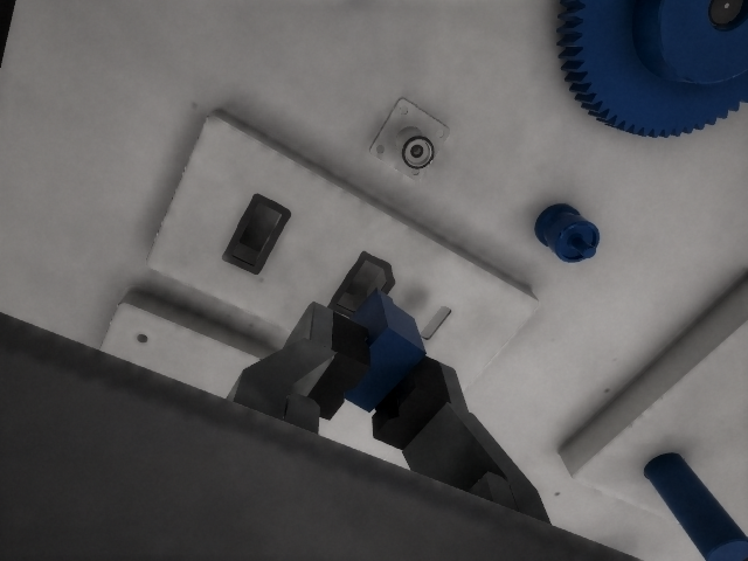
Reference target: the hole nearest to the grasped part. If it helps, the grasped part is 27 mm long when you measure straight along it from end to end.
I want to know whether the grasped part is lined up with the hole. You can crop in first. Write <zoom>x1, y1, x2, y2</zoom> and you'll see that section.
<zoom>260, 220, 480, 440</zoom>
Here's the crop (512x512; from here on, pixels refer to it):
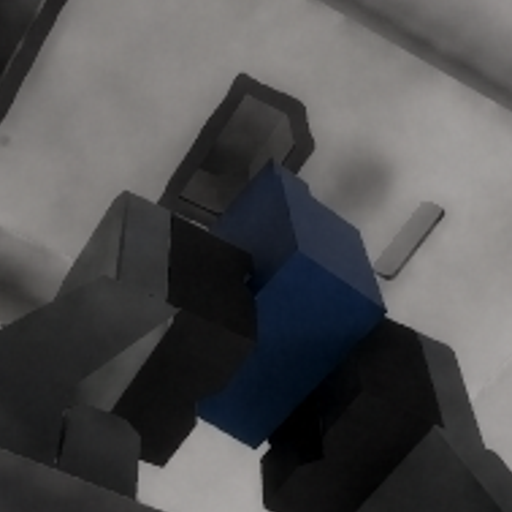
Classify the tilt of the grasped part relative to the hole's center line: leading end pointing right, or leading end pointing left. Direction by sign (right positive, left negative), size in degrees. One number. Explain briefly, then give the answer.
Leading end at (252, 224)
20 mm back along its center line: (268, 315)
If it were straight, that would be at (262, 324)
The difference has a component of 7.4 px right
At about 9.39 px/mm, that's 7.4 / 9.39 = 0.8 mm
Its tail end leans asin(0.8 / 20) = 2° that way, so its leading end points left
Answer: -2
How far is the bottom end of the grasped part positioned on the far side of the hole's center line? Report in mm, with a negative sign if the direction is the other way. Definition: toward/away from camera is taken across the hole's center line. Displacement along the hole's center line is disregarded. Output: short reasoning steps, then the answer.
Leading end at (252, 224), hole at (242, 162)
Gap along the axis ≈ 15.7 mm
Pushed straight in, it lands at (246, 162)
Its miss has a component of 0.1 px toward the camera
Scale that way ≈ 6.4 px/mm
Offset = 0.1 / 6.4 = 0.0 mm
Answer: 0.0
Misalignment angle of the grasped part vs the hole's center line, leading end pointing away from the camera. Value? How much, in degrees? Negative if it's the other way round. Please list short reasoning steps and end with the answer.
Leading end at (252, 224)
20 mm back along its center line: (268, 315)
If it were straight, that would be at (262, 324)
The difference has a component of 8.8 px toward the camera
At about 7.57 px/mm, that's 8.8 / 7.57 = 1.2 mm
Its tail end leans asin(1.2 / 20) = 3° that way, so its leading end points away from the camera
Answer: 3
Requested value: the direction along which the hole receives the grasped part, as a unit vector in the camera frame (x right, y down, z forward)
[-0.07, -0.47, 0.88]
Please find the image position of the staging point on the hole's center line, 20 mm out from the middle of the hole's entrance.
(250, 243)
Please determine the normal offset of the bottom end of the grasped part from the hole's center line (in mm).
0.5
